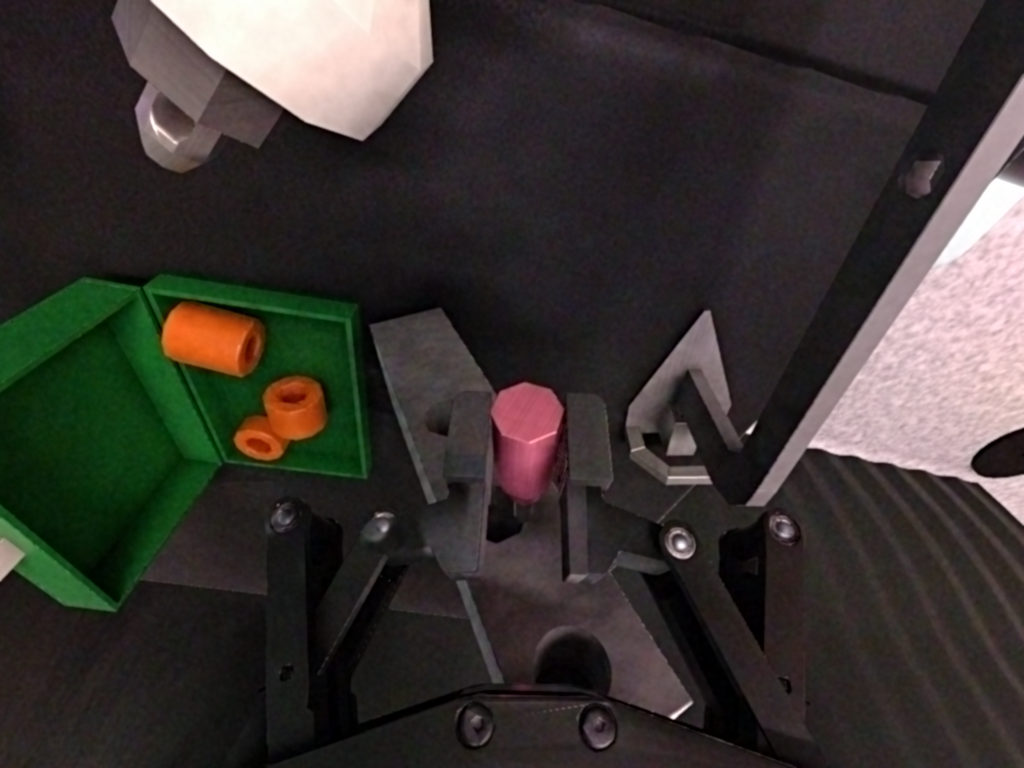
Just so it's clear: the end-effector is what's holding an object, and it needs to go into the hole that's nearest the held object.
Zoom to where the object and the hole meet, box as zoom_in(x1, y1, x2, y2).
zoom_in(350, 380, 590, 620)
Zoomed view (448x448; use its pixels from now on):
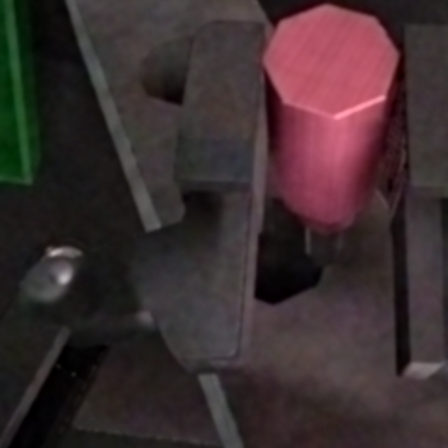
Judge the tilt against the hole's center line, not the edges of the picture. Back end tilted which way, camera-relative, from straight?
Toward the camera.
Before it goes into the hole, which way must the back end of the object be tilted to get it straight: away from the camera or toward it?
The back end must be tilted 9° away from the camera.
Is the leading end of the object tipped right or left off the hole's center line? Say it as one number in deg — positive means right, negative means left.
0
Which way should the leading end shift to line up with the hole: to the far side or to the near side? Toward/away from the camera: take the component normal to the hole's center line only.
Far side
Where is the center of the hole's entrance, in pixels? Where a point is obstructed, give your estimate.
(272, 247)
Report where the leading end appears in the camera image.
(323, 260)
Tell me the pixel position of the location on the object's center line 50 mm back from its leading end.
(329, 92)
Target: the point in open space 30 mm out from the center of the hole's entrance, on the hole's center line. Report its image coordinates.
(263, 133)
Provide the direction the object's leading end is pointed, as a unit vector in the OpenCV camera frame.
[0.01, 0.63, 0.78]
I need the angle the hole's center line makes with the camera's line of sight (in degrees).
31 deg
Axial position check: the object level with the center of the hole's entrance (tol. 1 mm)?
Yes
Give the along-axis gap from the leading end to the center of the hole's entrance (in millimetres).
0.7 mm
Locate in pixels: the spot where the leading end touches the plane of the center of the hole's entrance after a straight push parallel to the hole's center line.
(323, 262)
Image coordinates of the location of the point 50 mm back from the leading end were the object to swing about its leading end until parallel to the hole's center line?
(324, 42)
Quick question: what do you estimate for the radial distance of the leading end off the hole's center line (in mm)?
8.9 mm
